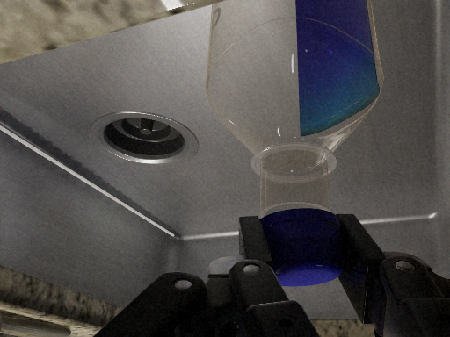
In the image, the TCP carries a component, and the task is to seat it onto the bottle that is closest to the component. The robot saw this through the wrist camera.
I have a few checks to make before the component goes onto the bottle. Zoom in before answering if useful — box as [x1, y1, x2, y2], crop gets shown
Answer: [220, 160, 360, 300]
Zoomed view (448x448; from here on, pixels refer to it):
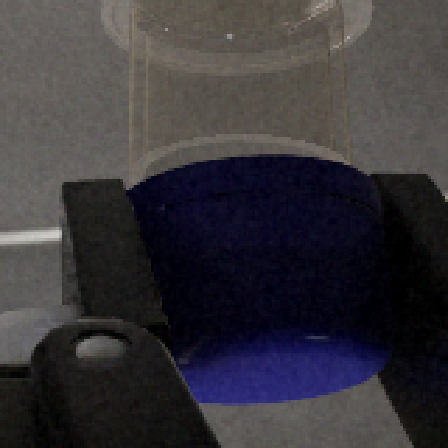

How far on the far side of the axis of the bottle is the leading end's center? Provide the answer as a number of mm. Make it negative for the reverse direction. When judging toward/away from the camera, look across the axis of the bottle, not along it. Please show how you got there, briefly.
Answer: Leading end at (243, 204), bottle at (239, 178)
Gap along the axis ≈ 2.5 mm
Pushed straight on, it lands at (243, 183)
Its miss has a component of 5.6 px away from the camera
Scale that way ≈ 3.21 px/mm
Offset = 5.6 / 3.21 = 1.7 mm
So: 1.7

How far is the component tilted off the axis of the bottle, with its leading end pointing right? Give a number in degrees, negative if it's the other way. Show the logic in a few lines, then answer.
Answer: Leading end at (243, 204)
10 mm back along its center line: (253, 289)
If it were straight, that would be at (246, 290)
The difference has a component of 7.1 px right
At about 9.19 px/mm, that's 7.1 / 9.19 = 0.8 mm
Its back end leans asin(0.8 / 10) = 5° that way, so its leading end points left
So: -5
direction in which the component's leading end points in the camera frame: [-0.03, -0.89, 0.46]
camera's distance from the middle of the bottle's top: 16.8 cm
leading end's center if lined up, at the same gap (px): (240, 198)
